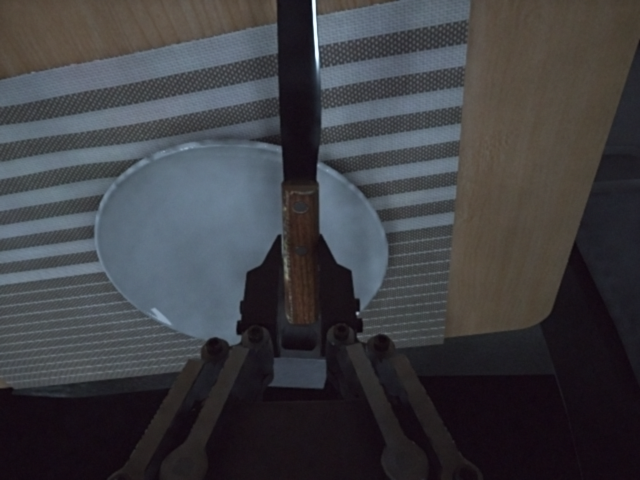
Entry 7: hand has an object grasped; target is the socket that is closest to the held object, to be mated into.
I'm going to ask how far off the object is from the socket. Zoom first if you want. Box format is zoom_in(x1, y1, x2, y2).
zoom_in(210, 180, 410, 380)
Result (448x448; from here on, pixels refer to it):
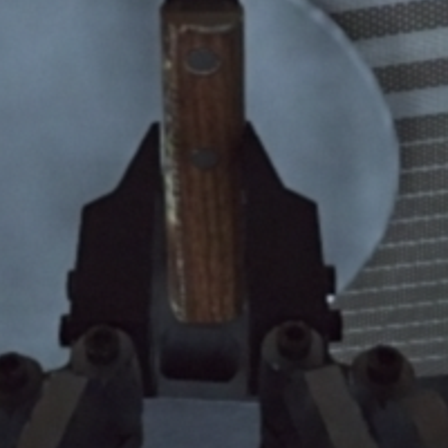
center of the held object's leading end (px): (208, 305)
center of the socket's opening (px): (198, 354)
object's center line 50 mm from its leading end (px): (205, 179)
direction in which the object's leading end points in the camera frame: [-0.02, 0.68, 0.73]
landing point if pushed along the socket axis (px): (197, 364)
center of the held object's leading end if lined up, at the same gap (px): (208, 295)
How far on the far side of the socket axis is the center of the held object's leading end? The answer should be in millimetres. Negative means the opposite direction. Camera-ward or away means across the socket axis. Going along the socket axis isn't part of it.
-3.3
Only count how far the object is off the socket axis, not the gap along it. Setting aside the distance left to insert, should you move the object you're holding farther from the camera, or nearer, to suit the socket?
Farther
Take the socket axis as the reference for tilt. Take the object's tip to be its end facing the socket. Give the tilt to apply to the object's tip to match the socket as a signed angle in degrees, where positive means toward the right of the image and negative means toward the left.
-6.1°
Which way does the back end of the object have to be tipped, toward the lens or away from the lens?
Away from the lens
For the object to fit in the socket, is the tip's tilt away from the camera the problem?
Yes
